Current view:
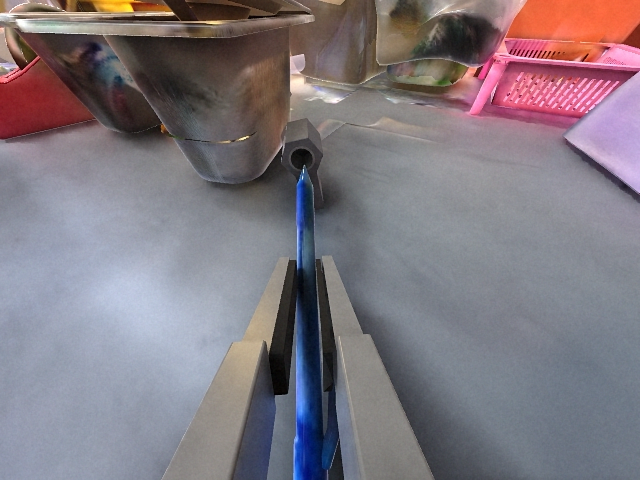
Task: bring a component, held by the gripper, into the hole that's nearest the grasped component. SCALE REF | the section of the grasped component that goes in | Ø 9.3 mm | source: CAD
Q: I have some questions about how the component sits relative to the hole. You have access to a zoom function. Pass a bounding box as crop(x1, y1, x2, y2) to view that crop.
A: crop(240, 100, 340, 200)
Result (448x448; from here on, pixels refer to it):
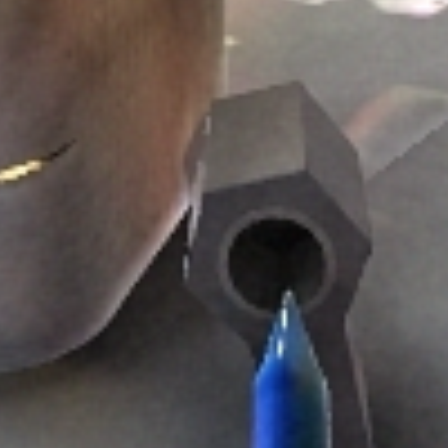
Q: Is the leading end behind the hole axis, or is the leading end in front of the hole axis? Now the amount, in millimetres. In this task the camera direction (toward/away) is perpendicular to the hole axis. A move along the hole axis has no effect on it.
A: behind, 2.3 mm
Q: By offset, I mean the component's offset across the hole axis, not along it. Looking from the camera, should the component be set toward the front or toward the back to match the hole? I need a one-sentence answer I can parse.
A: It should be set toward the front.
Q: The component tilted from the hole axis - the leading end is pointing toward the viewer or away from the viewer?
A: toward
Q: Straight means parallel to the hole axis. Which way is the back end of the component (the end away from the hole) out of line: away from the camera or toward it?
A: Away from the camera
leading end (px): [288, 292]
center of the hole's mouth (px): [277, 267]
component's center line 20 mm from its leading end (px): [291, 398]
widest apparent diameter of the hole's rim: 100 px
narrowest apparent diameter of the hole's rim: 93 px
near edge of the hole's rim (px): [275, 217]
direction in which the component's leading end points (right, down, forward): [-0.06, -0.87, 0.49]
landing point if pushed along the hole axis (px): [288, 282]
